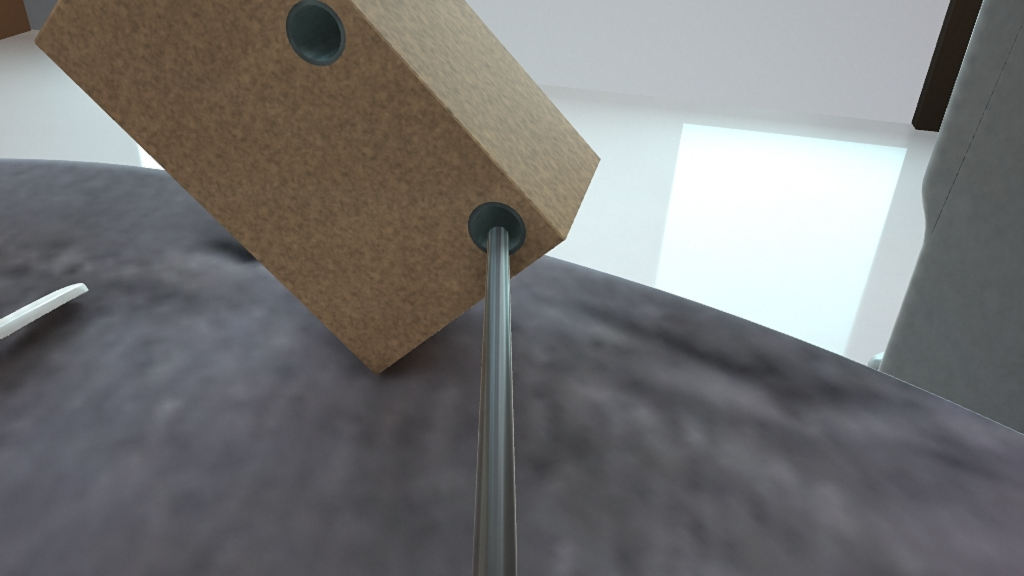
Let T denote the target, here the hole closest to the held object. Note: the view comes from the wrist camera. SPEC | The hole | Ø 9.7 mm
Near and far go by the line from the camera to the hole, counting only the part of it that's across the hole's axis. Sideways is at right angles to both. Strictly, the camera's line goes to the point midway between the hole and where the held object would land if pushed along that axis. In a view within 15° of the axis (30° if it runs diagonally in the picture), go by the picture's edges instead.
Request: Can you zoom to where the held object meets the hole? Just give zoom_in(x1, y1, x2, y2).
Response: zoom_in(430, 170, 570, 310)
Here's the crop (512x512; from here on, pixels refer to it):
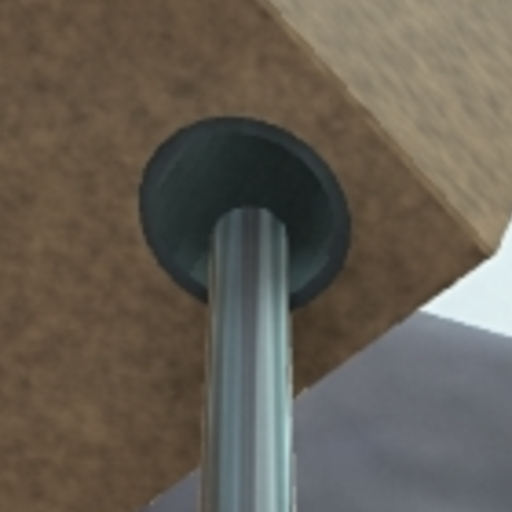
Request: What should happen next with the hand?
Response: Swing the held object's back end 13 degrees to the left and 7 degrees further from the camera, pivoting on its leading end. Then push it straight in.
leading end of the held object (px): [249, 232]
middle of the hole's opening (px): [243, 218]
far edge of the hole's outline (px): [202, 285]
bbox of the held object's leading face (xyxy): [211, 198, 287, 266]
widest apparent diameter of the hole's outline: 187 px
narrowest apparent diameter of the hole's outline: 160 px
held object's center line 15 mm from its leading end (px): [247, 373]
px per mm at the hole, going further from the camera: 16.5
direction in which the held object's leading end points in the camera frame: [-0.01, -0.51, 0.86]
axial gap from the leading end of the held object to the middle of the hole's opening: 0.7 mm
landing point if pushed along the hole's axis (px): [253, 226]
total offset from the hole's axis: 0.7 mm
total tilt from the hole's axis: 15 degrees
